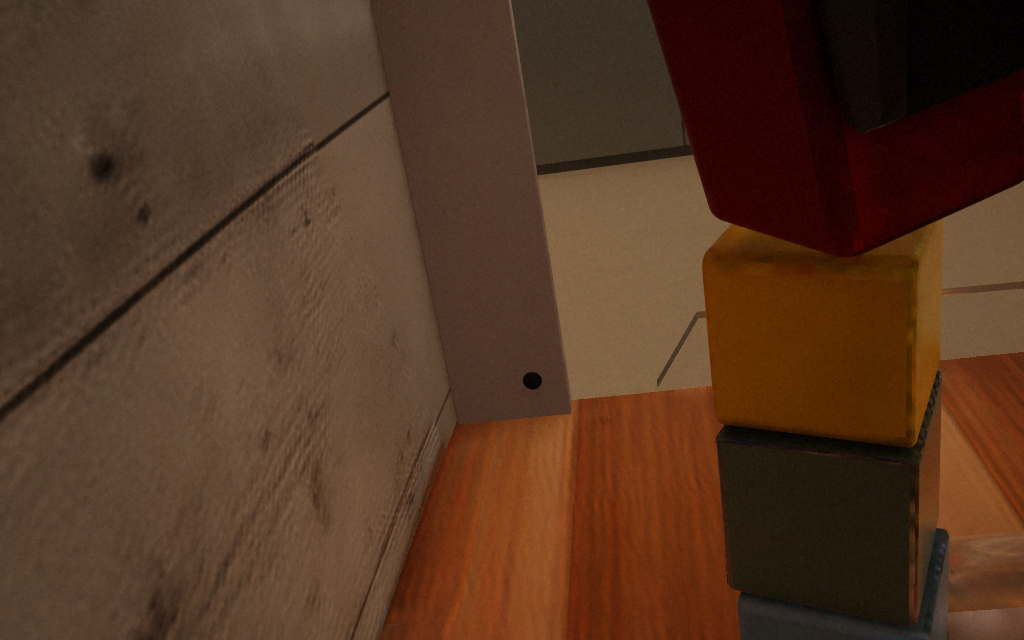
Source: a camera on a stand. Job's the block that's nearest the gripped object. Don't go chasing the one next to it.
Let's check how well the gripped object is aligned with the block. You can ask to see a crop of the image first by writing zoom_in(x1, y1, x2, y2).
zoom_in(414, 0, 1024, 610)
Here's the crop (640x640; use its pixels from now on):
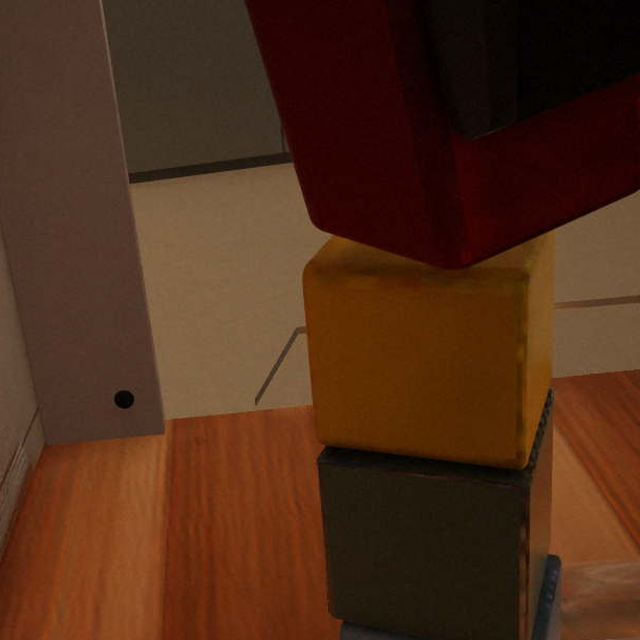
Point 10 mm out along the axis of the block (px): (428, 165)
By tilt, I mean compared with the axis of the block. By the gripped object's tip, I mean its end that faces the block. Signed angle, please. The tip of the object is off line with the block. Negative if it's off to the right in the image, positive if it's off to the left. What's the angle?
-7°
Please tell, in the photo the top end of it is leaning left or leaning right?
left
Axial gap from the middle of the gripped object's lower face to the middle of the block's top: 14 mm
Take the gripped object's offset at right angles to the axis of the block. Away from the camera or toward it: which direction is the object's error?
Toward the camera.
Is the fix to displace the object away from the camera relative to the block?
Yes
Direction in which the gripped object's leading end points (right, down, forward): [0.36, 0.69, 0.63]
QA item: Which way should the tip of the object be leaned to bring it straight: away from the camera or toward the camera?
The tip should be leaned 21° toward the camera.
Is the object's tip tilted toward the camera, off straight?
No.
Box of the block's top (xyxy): [298, 203, 557, 274]
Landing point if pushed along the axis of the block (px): (470, 263)
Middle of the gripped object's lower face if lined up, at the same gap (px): (427, 136)
